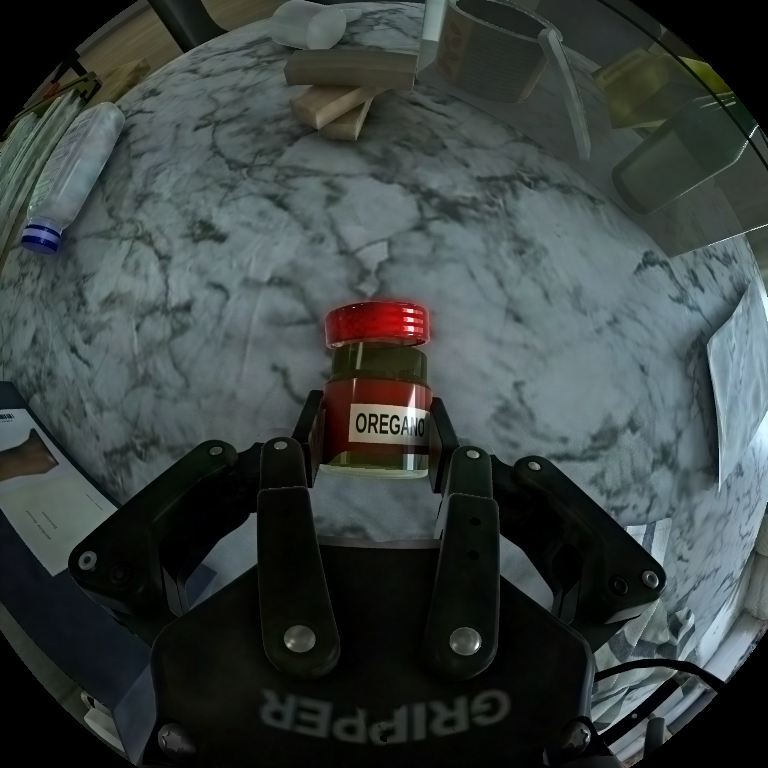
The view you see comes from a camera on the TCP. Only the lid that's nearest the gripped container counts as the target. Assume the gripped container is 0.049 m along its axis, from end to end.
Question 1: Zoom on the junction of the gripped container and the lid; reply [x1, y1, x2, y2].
[240, 300, 480, 540]
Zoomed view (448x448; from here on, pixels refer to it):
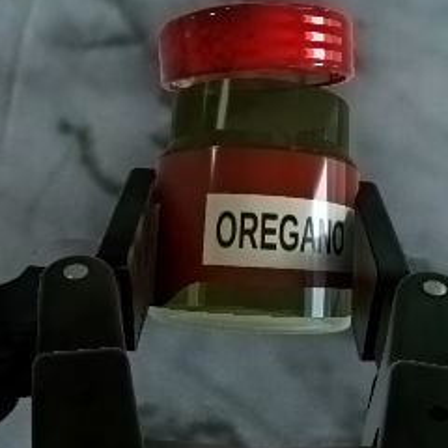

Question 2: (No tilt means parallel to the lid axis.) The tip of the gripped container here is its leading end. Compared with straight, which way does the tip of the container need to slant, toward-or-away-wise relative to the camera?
Toward the camera

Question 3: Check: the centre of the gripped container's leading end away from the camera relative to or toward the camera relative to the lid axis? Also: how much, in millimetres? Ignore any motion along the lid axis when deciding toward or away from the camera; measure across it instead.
Hard to tell from this view: somewhere between 7.0 mm toward and 6.0 mm away. I'd look again from closer, or from another side.

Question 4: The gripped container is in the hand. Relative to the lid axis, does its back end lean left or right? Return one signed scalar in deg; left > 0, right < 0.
6

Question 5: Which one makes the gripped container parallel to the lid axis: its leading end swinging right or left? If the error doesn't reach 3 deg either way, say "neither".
Left

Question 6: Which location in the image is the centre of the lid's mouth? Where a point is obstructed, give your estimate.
(257, 83)

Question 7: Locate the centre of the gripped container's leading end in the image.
(260, 108)

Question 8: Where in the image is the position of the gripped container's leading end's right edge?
(348, 112)

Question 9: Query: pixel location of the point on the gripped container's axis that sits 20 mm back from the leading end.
(256, 195)

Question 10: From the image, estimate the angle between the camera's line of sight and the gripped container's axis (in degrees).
72

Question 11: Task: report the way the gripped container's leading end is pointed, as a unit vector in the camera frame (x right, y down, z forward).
[0.04, -0.97, 0.23]

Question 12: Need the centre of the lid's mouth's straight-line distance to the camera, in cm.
13.3 cm

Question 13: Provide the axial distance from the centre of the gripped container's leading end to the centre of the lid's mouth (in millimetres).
5.8

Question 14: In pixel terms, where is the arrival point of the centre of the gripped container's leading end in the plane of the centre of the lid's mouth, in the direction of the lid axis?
(259, 83)

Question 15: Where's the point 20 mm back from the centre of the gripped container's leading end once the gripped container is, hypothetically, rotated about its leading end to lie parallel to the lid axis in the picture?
(265, 196)
